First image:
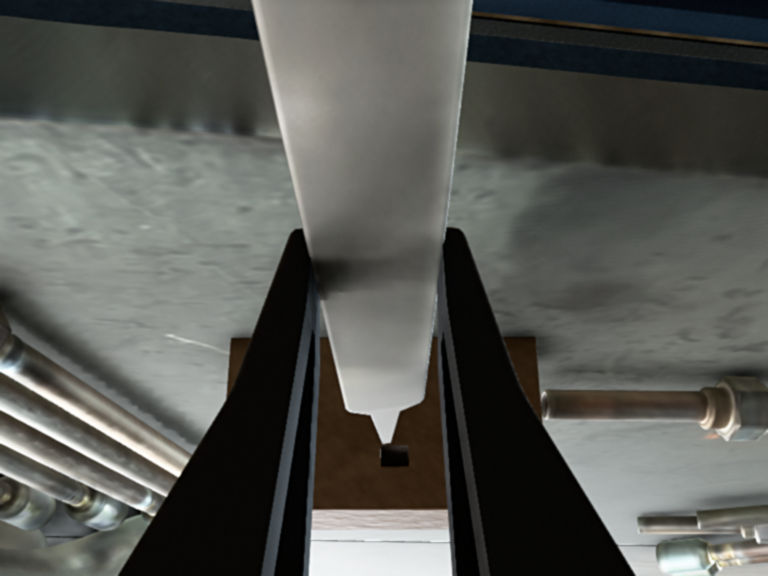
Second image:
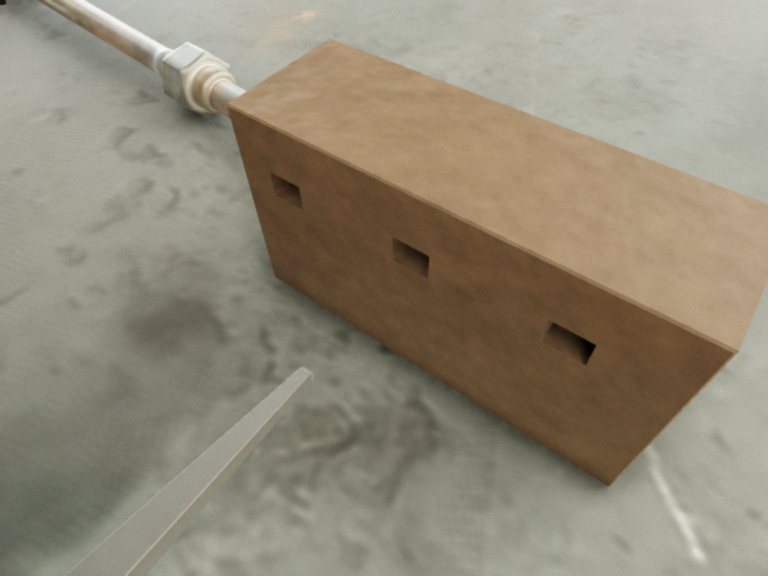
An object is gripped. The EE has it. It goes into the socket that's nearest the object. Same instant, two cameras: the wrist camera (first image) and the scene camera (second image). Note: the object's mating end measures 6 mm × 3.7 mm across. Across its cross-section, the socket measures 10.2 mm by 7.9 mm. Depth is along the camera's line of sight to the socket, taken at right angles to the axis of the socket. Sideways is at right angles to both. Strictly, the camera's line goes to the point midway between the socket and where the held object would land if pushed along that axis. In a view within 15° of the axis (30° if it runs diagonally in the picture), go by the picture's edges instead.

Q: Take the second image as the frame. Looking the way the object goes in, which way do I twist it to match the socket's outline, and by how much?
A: Clockwise, 7°
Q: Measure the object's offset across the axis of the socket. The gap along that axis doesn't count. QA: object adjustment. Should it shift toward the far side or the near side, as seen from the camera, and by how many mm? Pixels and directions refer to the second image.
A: Far side, 5.7 mm
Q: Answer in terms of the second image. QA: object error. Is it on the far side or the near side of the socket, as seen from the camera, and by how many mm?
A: Near side, 5.7 mm
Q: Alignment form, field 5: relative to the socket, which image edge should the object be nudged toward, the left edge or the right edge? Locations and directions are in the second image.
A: Left edge
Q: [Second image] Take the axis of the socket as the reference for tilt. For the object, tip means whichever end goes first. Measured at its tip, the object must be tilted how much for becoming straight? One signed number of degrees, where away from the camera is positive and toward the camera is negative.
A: -5°
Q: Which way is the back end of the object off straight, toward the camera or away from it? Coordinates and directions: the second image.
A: Toward the camera, by 5°.
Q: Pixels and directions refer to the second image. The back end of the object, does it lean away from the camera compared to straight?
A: No
